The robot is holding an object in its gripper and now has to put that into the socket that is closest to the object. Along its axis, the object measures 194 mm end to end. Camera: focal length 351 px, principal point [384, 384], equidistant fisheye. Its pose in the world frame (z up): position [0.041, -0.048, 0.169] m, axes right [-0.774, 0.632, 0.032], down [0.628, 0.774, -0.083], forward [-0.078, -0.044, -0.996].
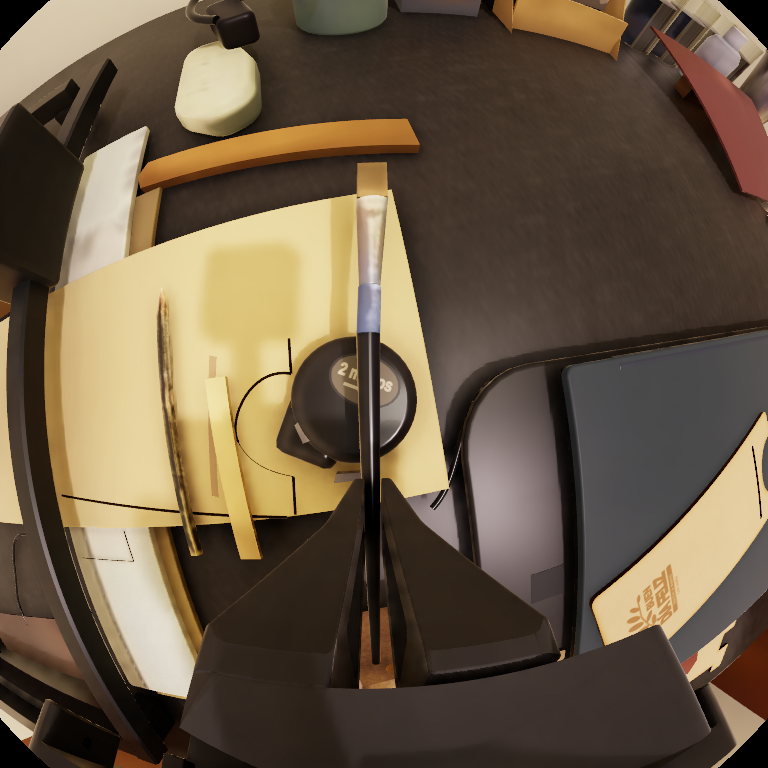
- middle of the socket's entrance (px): [393, 668]
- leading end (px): [376, 662]
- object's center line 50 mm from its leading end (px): [374, 559]
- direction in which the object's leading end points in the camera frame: [0.01, 1.00, -0.03]
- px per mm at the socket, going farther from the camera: 1.5
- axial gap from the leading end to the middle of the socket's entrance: 2.1 mm
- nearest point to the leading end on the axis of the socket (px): [393, 664]
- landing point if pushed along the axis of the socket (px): [376, 665]
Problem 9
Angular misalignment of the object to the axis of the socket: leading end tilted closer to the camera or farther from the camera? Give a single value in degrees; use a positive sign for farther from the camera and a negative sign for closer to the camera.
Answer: 3
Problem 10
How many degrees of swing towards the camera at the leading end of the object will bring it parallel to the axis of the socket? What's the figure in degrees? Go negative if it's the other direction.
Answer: 3
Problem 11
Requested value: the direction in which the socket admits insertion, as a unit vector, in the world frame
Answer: [0.57, 0.82, 0.00]
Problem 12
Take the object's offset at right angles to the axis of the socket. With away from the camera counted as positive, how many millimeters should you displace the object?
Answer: -2.8 mm
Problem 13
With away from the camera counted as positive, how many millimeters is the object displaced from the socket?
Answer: 2.8 mm
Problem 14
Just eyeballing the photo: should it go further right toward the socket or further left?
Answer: It should go further right.
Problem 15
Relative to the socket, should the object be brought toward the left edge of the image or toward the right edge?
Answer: It should be brought toward the right edge.
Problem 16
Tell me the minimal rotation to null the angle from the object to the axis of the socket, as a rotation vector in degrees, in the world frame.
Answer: [2, -2, 4]
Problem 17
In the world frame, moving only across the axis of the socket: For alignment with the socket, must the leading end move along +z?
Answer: yes
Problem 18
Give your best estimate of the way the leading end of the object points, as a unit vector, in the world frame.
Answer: [0.63, 0.78, -0.05]
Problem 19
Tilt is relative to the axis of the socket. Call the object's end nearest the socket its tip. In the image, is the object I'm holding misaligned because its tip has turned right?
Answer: No
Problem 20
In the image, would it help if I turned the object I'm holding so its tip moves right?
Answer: Yes
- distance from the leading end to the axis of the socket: 7.2 mm
